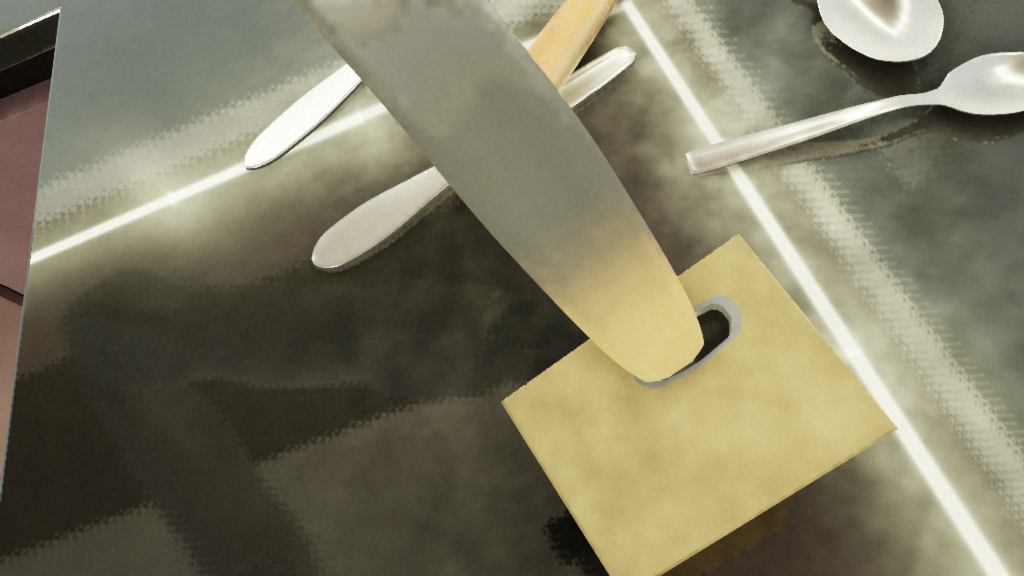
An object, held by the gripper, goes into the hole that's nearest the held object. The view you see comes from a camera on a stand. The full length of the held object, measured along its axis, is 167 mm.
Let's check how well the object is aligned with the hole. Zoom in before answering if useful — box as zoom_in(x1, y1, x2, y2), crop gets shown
zoom_in(590, 250, 840, 500)
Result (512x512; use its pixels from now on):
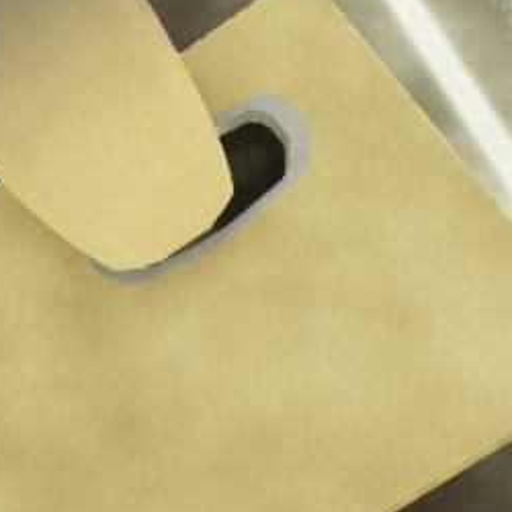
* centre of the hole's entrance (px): (194, 190)
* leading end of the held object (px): (182, 240)
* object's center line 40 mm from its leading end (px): (55, 103)
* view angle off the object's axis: 14.4 deg
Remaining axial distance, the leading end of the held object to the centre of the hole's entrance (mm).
Can't tell exactly when looking along the axis: about 3 to 16 mm. A side view would help.
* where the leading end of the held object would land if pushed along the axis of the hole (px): (184, 240)
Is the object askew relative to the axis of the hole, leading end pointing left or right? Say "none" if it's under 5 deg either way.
right
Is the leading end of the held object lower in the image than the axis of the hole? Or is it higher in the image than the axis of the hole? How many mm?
lower, 4.3 mm
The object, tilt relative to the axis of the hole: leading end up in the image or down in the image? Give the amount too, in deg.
down, 10.4 deg
